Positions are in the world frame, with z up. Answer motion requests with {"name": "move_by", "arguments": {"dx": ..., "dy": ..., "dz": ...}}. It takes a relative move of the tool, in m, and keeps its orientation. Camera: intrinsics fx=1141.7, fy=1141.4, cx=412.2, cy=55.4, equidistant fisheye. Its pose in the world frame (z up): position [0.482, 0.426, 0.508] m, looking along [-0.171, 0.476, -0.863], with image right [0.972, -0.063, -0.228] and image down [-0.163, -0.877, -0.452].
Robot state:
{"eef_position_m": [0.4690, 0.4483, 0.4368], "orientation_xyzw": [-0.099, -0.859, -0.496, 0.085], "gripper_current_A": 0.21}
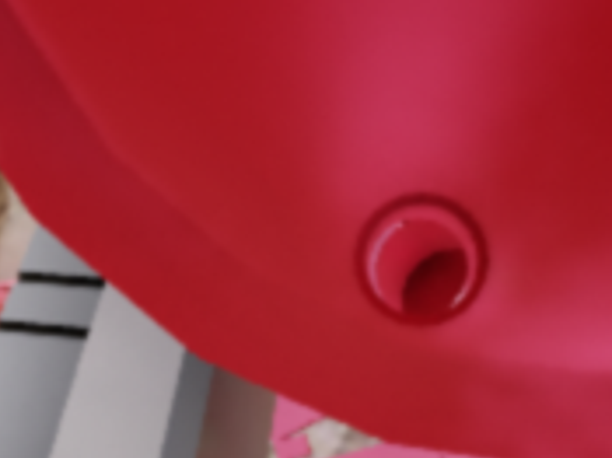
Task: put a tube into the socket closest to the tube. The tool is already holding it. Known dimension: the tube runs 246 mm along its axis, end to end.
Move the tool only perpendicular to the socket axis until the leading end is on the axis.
{"name": "move_by", "arguments": {"dx": -0.0008, "dy": 0.0040, "dz": 0.0000}}
